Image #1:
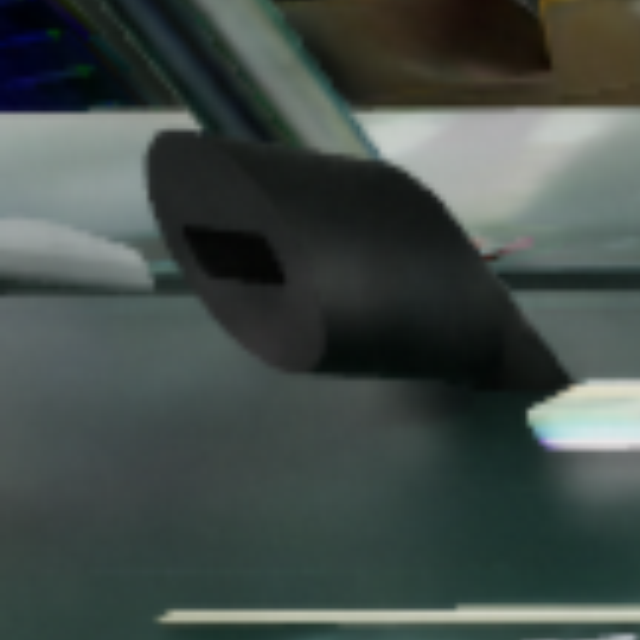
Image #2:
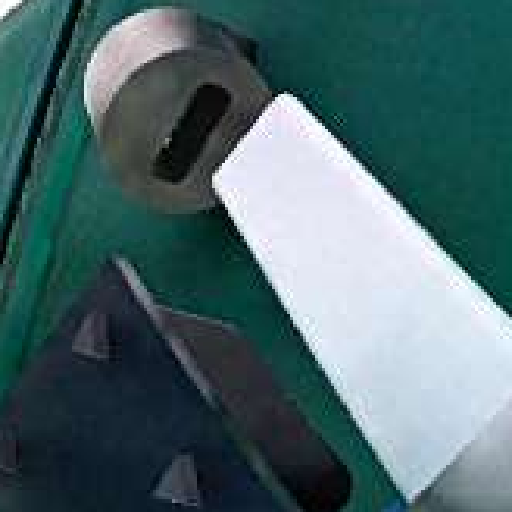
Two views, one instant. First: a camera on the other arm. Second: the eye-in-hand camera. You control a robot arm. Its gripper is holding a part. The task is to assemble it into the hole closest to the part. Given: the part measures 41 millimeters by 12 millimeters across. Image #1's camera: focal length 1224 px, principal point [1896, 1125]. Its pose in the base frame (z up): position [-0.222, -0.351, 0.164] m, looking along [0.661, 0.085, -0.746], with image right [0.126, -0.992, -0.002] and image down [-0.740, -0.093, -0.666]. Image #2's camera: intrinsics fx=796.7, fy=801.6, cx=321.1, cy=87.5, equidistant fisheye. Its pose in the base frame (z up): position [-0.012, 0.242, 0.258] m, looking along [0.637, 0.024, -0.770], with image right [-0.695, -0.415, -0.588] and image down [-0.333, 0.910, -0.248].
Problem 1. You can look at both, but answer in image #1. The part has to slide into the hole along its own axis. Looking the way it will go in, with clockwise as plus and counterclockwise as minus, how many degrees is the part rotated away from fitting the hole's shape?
+8°
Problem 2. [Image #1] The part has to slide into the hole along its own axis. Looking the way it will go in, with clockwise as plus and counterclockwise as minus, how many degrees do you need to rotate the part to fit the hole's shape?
-8°
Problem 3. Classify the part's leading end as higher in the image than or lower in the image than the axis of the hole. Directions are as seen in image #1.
Lower
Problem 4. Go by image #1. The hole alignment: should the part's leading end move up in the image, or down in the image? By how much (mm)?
Up, 4 mm
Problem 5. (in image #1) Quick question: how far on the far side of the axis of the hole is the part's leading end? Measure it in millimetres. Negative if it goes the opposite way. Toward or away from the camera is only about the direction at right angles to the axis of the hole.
-18
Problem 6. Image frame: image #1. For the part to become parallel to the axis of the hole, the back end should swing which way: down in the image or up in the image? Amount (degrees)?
Down, 1°
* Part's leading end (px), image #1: [100, 258]
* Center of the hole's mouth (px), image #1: [234, 256]
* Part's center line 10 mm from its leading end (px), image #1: [51, 252]
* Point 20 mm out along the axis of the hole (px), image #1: [149, 247]
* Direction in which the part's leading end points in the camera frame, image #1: [0.26, -0.44, 0.86]
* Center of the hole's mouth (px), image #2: [191, 134]
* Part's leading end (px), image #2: [257, 145]
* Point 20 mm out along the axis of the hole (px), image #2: [204, 158]
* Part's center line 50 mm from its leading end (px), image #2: [311, 217]
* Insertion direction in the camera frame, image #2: [-0.39, -0.38, 0.84]
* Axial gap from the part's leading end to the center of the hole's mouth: 40 mm
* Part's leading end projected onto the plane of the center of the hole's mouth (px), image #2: [223, 98]
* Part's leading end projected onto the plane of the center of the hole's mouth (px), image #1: [278, 275]
